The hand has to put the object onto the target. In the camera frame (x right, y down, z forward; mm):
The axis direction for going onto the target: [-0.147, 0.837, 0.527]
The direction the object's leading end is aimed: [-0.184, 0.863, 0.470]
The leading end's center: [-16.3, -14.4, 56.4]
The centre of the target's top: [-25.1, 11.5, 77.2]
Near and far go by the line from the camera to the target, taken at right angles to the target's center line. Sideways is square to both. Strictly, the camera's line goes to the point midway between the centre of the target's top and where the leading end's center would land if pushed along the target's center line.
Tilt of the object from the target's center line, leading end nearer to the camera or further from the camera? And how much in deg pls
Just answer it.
nearer, 3°

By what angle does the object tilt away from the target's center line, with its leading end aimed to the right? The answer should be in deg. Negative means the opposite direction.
-3

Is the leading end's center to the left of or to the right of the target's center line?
right

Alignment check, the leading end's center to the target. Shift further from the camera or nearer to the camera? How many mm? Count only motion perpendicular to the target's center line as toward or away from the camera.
further, 4.8 mm
